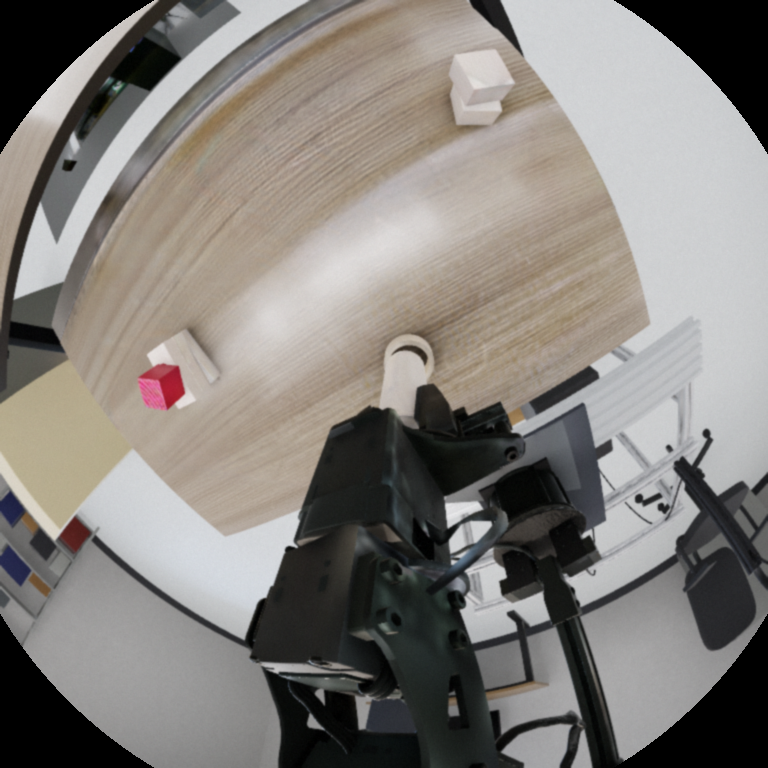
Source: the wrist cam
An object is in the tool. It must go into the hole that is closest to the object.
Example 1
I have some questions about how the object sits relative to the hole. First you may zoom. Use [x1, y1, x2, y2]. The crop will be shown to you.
[330, 310, 480, 460]
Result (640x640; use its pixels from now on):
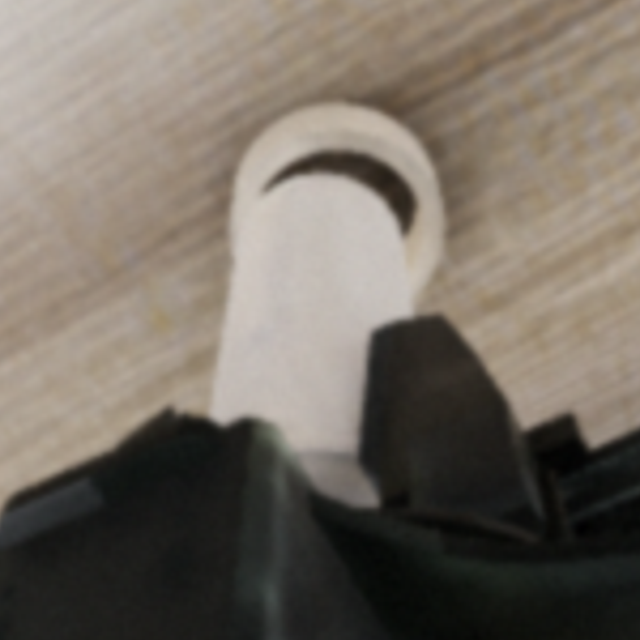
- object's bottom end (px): [320, 250]
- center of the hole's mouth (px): [337, 231]
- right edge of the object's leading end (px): [403, 248]
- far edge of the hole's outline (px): [340, 309]
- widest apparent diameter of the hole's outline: 171 px
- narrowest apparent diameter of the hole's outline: 158 px
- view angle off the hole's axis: 23 deg
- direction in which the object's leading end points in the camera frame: [0.07, -0.43, 0.90]
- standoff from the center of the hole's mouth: 14.6 mm
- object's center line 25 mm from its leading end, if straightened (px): [321, 312]
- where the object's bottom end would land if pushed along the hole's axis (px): [319, 220]
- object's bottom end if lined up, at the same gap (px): [339, 263]

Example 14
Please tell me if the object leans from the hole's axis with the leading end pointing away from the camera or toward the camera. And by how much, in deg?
away, 1 deg

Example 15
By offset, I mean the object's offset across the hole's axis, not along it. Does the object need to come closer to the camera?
No.

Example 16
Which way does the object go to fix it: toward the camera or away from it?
Away from the camera, 2.5 mm.
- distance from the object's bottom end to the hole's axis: 4.2 mm
